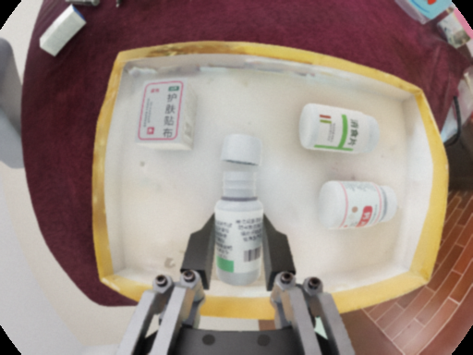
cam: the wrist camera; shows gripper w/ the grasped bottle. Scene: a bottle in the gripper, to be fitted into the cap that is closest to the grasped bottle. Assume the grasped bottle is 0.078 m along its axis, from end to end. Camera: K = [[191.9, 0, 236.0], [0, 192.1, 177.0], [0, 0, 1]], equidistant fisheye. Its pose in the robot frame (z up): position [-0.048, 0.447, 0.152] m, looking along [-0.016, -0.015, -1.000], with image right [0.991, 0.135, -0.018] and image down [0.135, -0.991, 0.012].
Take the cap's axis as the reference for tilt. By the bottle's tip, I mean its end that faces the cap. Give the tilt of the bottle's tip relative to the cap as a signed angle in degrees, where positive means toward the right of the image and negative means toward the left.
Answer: -7°

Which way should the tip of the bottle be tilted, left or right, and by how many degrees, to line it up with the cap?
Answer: Right, 7 degrees

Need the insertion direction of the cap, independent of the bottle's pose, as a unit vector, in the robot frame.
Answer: [0.00, 1.00, 0.00]

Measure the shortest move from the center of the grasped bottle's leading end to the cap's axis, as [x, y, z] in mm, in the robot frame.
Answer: [0.0, 0.0, -0.9]

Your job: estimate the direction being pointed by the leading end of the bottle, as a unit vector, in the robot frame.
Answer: [-0.13, 0.99, -0.01]
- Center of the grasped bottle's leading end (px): (239, 172)
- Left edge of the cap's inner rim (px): (222, 160)
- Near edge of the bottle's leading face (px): (239, 171)
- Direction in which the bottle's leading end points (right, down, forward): [0.01, -1.00, 0.00]
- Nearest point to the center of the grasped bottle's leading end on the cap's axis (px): (239, 172)
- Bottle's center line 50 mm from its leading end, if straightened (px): (229, 241)
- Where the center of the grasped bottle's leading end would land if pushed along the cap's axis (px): (240, 162)
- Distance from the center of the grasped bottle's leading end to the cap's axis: 0.9 mm
